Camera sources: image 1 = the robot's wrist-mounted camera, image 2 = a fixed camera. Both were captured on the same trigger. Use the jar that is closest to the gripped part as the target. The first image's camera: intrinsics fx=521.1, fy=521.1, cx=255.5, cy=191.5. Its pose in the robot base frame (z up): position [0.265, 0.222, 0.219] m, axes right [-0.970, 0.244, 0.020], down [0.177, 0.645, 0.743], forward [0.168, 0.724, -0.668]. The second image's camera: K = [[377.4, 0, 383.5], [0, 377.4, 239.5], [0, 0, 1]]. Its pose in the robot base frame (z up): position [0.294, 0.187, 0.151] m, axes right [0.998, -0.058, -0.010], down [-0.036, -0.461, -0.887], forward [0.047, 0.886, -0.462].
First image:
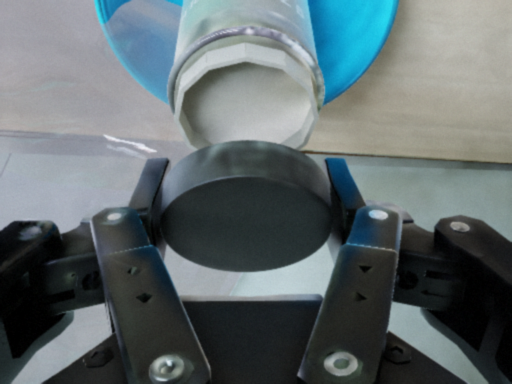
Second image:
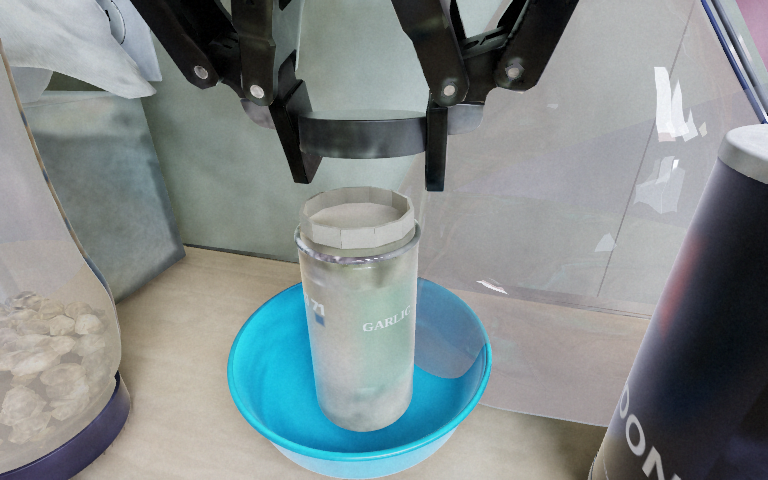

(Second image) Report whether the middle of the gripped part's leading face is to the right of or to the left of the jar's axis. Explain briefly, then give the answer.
Leading end at (364, 146), jar at (357, 205)
Gap along the axis ≈ 18.9 mm
Pushed straight on, it lands at (366, 192)
Its miss has a component of 9.7 px to the right
Scale that way ≈ 2.5 px/mm
Offset = 9.7 / 2.5 = 3.9 mm
Answer: Right
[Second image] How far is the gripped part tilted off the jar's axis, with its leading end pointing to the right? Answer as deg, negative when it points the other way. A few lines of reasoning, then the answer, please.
Leading end at (364, 146)
10 mm back along its center line: (364, 120)
If it were straight, that would be at (363, 120)
The difference has a component of 0.3 px to the right
At about 2.62 px/mm, that's 0.3 / 2.62 = 0.1 mm
Its tail end leans asin(0.1 / 10) = 1° that way, so its leading end points to the left
Answer: -1
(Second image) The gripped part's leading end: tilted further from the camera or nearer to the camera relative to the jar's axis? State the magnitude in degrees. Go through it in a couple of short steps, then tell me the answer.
Leading end at (364, 146)
10 mm back along its center line: (364, 120)
If it were straight, that would be at (363, 120)
The difference has a component of 0.4 px further from the camera
At about 0.47 px/mm, that's 0.4 / 0.47 = 0.9 mm
Its tail end leans asin(0.9 / 10) = 5° that way, so its leading end points nearer to the camera
Answer: Nearer, 5°
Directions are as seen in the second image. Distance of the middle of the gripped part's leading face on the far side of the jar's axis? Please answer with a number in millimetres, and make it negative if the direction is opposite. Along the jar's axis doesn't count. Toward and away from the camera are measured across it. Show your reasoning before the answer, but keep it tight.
The second image: leading end at (364, 146), jar at (357, 205)
The first image: leading end at (246, 196), jar at (246, 119)
Let g be the gap along the axis, d the offset away from the second image's camera, and s the offset to the right in the second image
s ≈ 3.9 mm
In the second image it looks 22.7 mm out along the axis: 0.93 g + 0.38 d - 0.01 s = 22.7
In the first image it looks 23.1 mm out along the axis: 0.64 g + 0.74 d + 0.2 s = 23.1
Solving: g = 18.8 mm, d = 13.9 mm
Answer: 13.9
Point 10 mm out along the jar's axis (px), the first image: (246, 141)
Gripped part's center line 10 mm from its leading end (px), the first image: (247, 224)
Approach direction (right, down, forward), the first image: [-0.02, -0.74, 0.67]
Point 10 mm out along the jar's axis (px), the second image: (355, 180)
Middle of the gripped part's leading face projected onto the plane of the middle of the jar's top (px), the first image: (246, 153)
